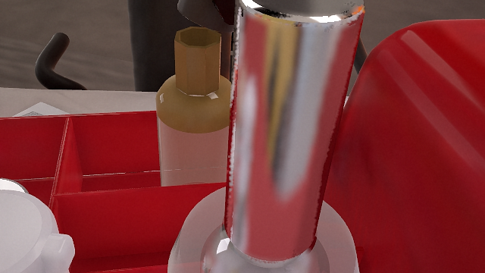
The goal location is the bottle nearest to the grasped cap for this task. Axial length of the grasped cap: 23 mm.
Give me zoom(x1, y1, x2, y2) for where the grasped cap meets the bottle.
zoom(160, 0, 280, 120)
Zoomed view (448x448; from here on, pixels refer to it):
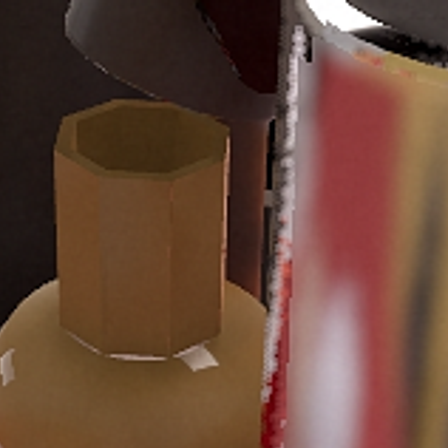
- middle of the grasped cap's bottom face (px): (172, 73)
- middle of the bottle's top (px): (141, 138)
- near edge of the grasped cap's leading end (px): (179, 110)
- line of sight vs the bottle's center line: 63°
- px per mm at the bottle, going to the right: 10.4
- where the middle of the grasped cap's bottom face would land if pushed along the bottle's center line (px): (171, 137)
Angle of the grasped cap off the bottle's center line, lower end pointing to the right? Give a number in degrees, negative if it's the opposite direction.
-20
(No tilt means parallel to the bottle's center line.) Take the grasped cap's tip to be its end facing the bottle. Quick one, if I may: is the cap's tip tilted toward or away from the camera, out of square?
Toward
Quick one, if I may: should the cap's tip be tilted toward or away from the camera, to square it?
Away
